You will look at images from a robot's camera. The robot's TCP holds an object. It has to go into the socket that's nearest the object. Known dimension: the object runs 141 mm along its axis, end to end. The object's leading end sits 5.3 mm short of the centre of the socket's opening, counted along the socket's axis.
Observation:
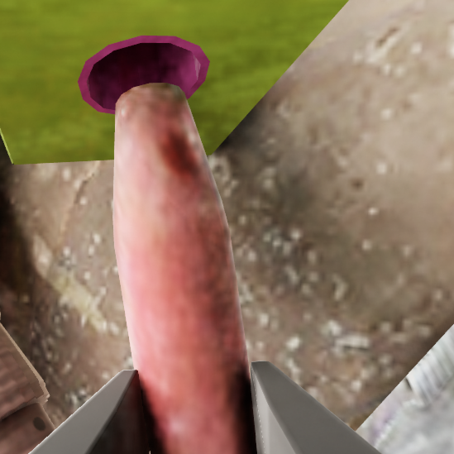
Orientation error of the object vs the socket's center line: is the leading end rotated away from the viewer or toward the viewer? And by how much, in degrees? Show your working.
If it were straight, the object would be seen about 63° from end-on
It's seen about 64° from end-on
Its back end leans 64 - 63 = 1° away from the viewer, so its leading end points toward the viewer
Answer: Toward, 1 deg
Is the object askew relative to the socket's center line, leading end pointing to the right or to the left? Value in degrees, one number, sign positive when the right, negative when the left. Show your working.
Leading end at (149, 103)
50 mm back along its center line: (189, 386)
If it were straight, that would be at (187, 388)
The difference has a component of 2.8 px to the right
At about 5.87 px/mm, that's 2.8 / 5.87 = 0.5 mm
Its back end leans asin(0.5 / 50) = 1° that way, so its leading end points to the left
Answer: -1
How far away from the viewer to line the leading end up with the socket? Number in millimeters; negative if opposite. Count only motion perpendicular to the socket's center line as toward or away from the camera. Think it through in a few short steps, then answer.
Leading end at (149, 103), socket at (143, 82)
Gap along the axis ≈ 5.3 mm
Pushed straight in, it lands at (145, 74)
Its miss has a component of 7.3 px toward the viewer
Scale that way ≈ 3.09 px/mm
Offset = 7.3 / 3.09 = 2.4 mm
Answer: +2.4
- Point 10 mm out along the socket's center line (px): (149, 135)
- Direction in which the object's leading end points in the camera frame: [-0.14, -0.99, 0.04]
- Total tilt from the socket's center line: 2 deg
